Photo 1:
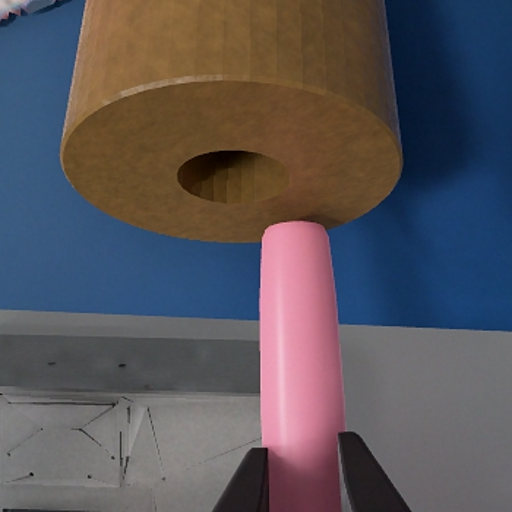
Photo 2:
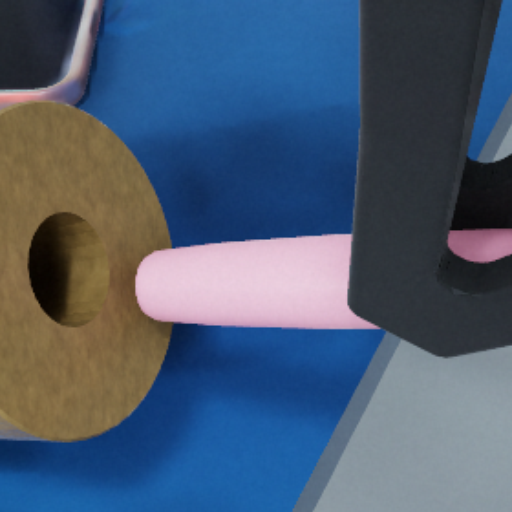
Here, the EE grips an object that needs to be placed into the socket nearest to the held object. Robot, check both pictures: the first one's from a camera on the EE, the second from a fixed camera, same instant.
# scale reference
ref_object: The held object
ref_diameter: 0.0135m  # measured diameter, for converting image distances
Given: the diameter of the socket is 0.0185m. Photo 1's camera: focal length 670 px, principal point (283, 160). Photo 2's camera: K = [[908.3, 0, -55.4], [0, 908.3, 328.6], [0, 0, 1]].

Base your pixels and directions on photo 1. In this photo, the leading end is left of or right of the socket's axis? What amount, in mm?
10.3 mm right
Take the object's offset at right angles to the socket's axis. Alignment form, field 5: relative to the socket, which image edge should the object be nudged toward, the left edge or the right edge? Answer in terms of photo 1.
Left edge
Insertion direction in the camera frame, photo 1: [-0.01, -0.87, 0.49]
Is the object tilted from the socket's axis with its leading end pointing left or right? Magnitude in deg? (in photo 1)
1.5° left
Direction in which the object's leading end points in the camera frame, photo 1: [-0.04, -0.93, 0.37]
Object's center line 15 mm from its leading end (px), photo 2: (236, 284)
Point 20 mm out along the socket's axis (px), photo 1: (231, 297)
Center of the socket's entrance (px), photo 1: (234, 178)
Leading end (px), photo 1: (294, 229)
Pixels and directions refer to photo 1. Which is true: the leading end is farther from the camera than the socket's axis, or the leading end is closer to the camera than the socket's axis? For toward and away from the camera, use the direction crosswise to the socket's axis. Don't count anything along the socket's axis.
Farther
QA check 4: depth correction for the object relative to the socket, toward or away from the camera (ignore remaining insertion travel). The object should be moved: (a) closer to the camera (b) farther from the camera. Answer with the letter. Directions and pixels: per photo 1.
a
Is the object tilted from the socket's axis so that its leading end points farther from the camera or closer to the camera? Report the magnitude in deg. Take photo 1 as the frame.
7.6° closer
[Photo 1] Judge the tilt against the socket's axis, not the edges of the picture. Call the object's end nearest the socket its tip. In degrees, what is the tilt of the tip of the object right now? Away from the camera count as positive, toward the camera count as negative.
-7.6°
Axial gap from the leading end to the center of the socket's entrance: 3.7 mm
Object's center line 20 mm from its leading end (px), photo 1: (299, 345)
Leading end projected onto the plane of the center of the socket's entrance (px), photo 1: (294, 211)
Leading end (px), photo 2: (153, 285)
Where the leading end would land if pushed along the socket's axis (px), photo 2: (135, 288)
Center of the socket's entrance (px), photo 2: (70, 269)
